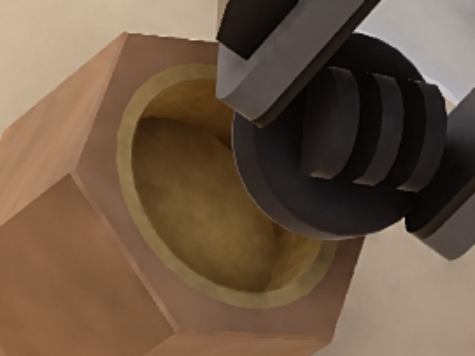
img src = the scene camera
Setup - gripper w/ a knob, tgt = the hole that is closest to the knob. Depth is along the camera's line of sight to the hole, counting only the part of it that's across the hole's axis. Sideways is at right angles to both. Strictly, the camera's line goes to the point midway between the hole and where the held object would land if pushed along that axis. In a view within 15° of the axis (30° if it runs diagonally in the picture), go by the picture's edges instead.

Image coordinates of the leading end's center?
[322, 139]
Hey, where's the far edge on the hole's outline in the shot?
[299, 135]
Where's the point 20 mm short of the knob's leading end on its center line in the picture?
[389, 123]
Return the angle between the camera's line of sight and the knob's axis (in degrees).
26°
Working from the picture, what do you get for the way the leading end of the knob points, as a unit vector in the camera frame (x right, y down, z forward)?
[-0.36, 0.07, 0.93]
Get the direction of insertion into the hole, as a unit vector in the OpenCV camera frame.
[-0.51, 0.37, 0.78]
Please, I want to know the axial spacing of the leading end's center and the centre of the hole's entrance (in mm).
9 mm
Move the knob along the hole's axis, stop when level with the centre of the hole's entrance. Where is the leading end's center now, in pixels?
[284, 166]
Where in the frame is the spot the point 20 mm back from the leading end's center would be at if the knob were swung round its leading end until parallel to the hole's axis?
[411, 76]
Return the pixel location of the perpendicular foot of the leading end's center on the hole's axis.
[267, 157]
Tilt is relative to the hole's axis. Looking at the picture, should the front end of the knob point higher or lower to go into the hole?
lower
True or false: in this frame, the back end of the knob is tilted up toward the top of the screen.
False
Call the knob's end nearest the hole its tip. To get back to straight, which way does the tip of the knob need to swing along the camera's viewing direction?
Toward the camera
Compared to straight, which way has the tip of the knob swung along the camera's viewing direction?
Away from the camera
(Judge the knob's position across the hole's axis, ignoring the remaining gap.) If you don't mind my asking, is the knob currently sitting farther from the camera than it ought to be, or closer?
farther
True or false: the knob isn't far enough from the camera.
False
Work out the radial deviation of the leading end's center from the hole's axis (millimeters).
10 mm
